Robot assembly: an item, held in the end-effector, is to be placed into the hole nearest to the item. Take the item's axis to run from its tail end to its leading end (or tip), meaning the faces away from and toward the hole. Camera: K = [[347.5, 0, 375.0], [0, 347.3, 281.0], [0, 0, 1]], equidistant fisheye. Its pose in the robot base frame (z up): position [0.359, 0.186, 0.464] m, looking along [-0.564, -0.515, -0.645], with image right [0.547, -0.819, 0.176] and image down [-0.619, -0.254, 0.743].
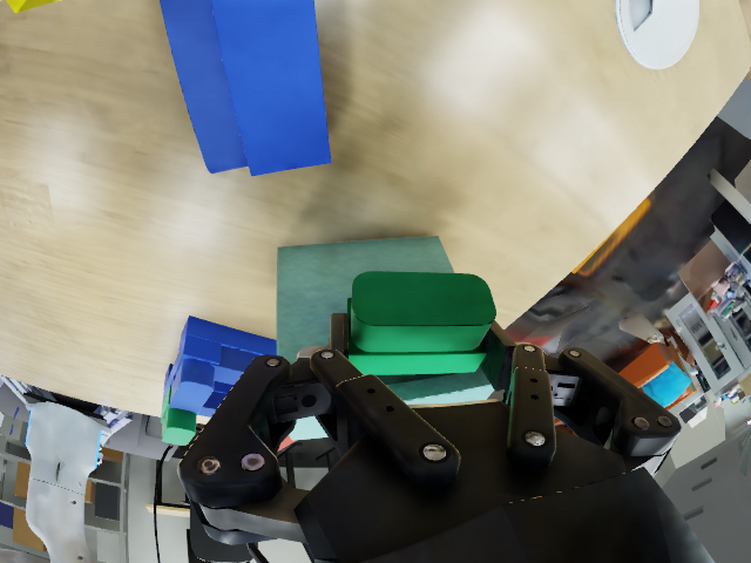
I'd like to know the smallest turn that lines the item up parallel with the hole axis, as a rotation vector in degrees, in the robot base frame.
[0, 1, 1]
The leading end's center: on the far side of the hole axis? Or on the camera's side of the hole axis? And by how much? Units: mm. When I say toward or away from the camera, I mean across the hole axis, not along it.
Camera's side, 2 mm
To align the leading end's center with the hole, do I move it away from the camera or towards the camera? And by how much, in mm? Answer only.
Away, 2 mm
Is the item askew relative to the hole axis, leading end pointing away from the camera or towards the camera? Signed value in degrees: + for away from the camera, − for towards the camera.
1
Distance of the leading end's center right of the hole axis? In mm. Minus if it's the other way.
2
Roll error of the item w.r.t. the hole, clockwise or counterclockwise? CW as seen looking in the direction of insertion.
Clockwise
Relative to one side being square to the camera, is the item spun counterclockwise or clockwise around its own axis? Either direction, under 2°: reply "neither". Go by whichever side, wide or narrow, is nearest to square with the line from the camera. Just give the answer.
Counterclockwise
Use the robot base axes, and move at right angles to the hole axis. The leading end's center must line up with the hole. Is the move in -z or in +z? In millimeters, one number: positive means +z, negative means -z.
-3
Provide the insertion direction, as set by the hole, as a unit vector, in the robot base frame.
[-0.87, -0.50, 0.00]
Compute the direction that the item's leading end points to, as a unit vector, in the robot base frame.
[-0.87, -0.49, -0.02]
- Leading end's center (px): (410, 346)
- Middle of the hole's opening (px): (404, 351)
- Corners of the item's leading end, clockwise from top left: (346, 319), (464, 320), (475, 372), (346, 374)
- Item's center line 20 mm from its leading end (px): (417, 323)
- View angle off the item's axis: 32°
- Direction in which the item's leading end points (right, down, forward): [-0.08, 0.65, 0.75]
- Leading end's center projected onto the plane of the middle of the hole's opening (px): (407, 356)
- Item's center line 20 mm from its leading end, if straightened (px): (417, 323)
